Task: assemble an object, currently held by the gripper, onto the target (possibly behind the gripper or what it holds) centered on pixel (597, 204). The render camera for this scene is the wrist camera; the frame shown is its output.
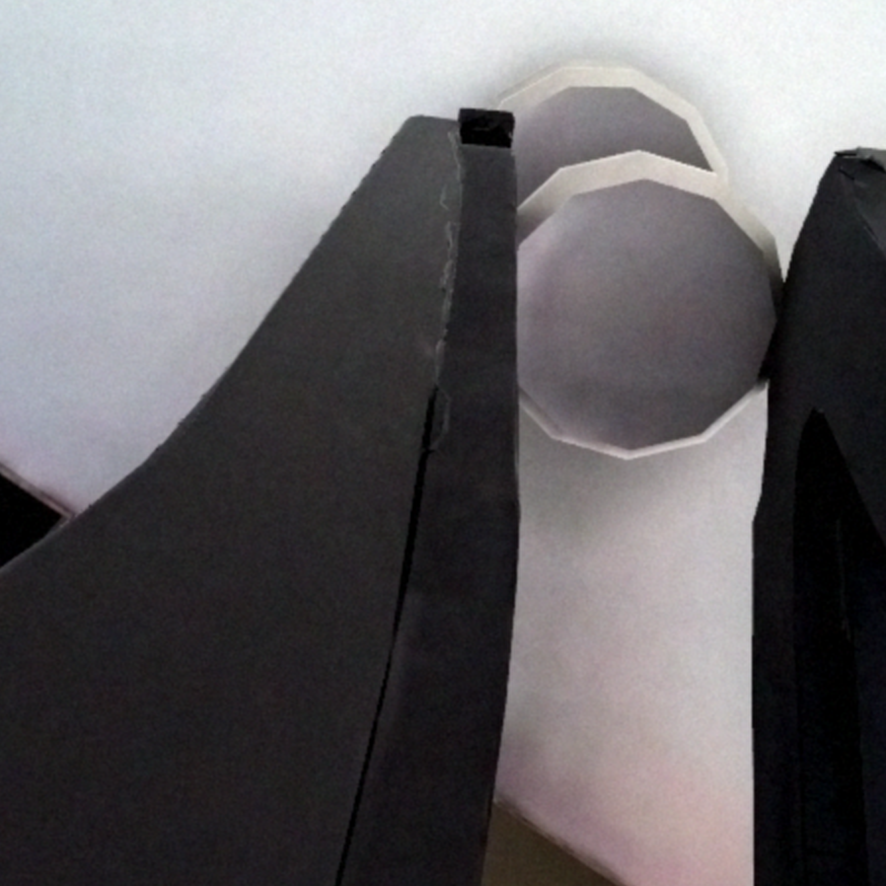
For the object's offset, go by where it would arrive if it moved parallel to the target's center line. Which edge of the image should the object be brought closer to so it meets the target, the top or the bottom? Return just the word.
top
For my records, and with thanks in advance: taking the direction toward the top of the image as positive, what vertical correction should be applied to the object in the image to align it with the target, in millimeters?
+4.0 mm
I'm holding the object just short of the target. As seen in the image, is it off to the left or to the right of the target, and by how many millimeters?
To the right, 1.2 mm
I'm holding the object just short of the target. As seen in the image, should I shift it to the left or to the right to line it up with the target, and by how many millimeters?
To the left, 1.2 mm
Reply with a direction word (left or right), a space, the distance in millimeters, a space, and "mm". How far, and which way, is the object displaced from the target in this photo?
right 1.2 mm
